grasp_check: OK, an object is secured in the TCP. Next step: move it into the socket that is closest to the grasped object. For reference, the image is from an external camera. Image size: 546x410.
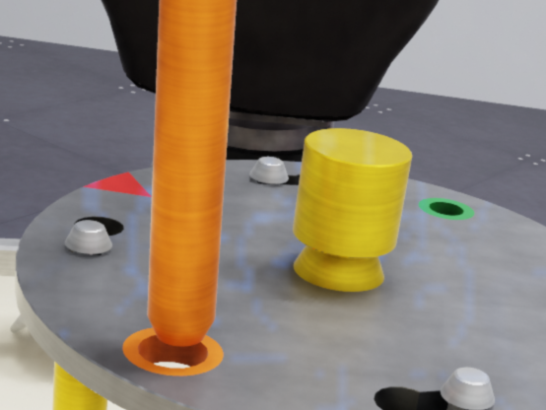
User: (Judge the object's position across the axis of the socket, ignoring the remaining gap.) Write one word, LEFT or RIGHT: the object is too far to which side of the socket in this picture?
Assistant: RIGHT
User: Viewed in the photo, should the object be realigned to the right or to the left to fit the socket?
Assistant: Left
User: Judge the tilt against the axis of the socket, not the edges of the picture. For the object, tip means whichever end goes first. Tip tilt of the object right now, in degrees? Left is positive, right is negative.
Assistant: -2°
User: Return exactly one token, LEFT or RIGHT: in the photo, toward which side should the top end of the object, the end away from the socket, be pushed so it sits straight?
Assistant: RIGHT
